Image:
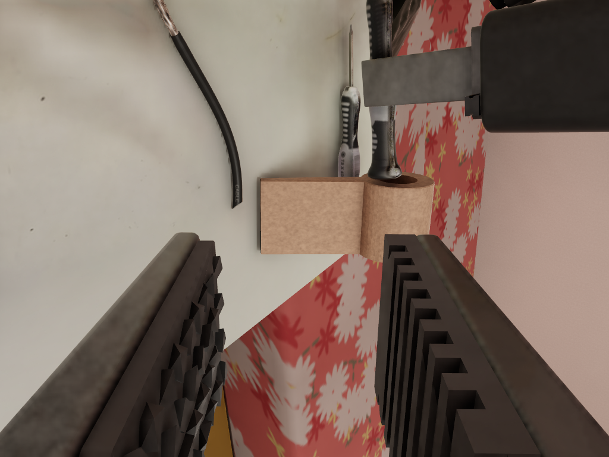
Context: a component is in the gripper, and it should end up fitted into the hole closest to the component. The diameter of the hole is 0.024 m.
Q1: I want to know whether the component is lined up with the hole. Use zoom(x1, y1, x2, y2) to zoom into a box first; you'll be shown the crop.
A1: zoom(320, 100, 460, 240)
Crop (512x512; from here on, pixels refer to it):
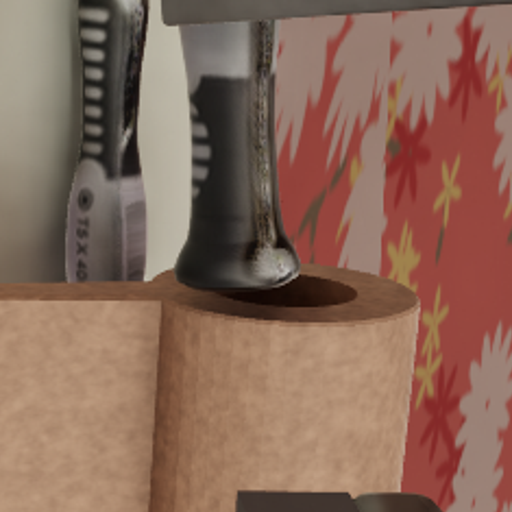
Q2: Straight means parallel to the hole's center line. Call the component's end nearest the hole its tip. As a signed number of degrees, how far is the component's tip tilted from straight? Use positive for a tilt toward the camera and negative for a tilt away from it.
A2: +2°
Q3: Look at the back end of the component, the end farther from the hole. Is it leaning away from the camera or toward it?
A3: Away
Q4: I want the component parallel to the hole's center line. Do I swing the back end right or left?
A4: Right
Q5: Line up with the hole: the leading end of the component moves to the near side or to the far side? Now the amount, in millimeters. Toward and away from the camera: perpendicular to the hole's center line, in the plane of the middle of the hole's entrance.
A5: 13.5 mm to the far side
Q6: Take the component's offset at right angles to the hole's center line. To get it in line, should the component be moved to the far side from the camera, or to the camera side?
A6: To the far side from the camera, 13.5 mm.
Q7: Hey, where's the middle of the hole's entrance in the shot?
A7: [282, 289]
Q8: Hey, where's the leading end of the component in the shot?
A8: [237, 283]
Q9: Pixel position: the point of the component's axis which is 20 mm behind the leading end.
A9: [233, 155]
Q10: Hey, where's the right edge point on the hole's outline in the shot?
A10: [358, 293]
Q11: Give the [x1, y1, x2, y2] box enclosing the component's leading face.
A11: [175, 271, 299, 296]
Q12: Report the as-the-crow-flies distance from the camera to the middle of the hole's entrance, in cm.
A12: 31.0 cm
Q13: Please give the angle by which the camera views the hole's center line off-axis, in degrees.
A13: 77
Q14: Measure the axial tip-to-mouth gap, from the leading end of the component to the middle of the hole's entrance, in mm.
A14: 3.6
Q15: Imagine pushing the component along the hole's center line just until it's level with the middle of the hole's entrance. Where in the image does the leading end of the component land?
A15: [235, 306]
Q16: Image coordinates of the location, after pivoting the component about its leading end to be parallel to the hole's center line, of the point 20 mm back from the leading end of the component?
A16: [247, 156]
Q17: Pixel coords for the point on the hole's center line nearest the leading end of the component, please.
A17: [284, 267]
